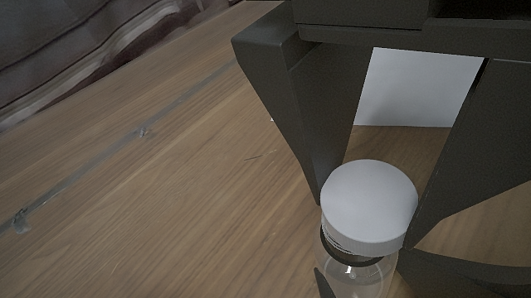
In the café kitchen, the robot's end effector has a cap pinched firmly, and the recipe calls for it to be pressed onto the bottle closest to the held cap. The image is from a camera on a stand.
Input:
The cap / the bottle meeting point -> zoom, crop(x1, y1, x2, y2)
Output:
crop(280, 128, 450, 298)
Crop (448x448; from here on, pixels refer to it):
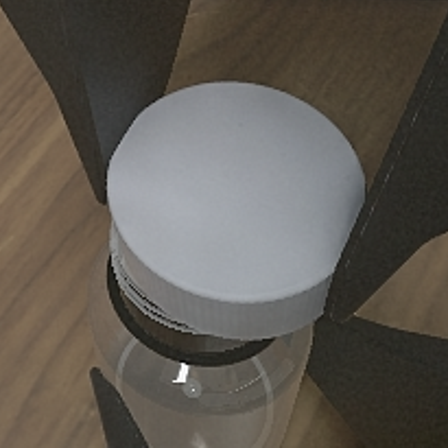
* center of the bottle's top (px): (196, 233)
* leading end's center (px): (233, 234)
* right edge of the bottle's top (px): (291, 246)
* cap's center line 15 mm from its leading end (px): (232, 193)
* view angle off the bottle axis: 31 degrees
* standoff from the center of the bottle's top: 13.5 mm
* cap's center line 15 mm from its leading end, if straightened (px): (238, 182)
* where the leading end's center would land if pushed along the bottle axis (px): (229, 273)
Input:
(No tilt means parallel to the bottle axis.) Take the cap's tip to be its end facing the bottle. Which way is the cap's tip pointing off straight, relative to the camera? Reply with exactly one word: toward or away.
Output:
away
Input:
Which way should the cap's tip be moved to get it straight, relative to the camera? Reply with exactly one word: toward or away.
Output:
toward
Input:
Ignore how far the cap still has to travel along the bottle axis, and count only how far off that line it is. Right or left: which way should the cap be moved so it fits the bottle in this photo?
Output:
left
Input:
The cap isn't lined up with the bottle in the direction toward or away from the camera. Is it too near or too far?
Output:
Too near
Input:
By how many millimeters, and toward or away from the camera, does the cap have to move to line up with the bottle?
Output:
7.3 mm away from the camera.
